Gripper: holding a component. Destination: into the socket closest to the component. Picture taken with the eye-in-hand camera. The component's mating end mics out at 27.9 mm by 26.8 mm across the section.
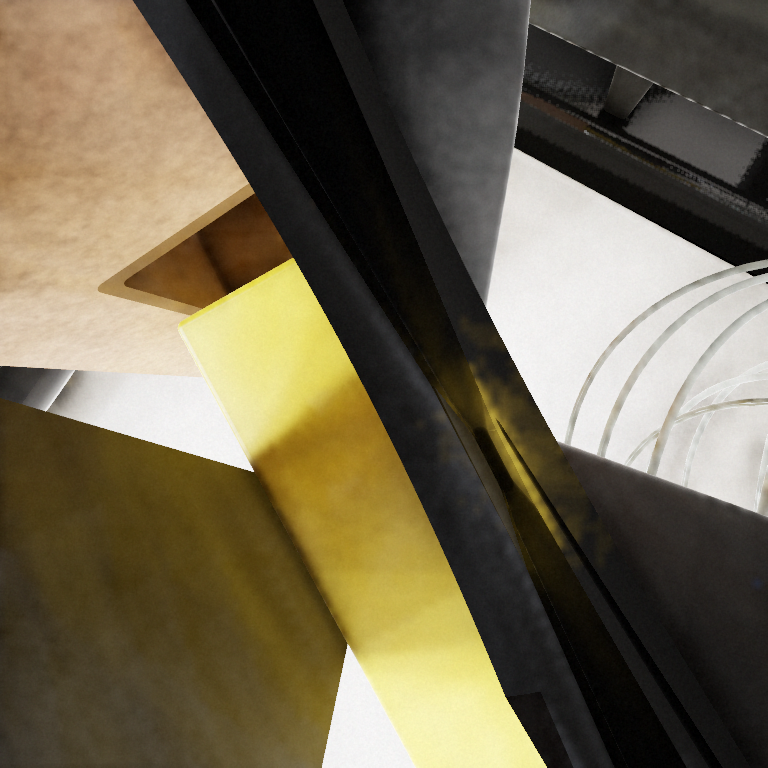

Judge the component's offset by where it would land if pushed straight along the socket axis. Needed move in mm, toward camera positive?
5 mm
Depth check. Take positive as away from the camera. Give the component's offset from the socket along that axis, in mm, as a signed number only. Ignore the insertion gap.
+5
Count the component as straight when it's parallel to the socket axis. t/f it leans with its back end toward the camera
false
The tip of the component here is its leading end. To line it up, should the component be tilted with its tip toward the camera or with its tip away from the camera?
Tilt it 11° with its tip away from the camera.
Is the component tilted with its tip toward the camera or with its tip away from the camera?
It's tilted 11° with its tip toward the camera.
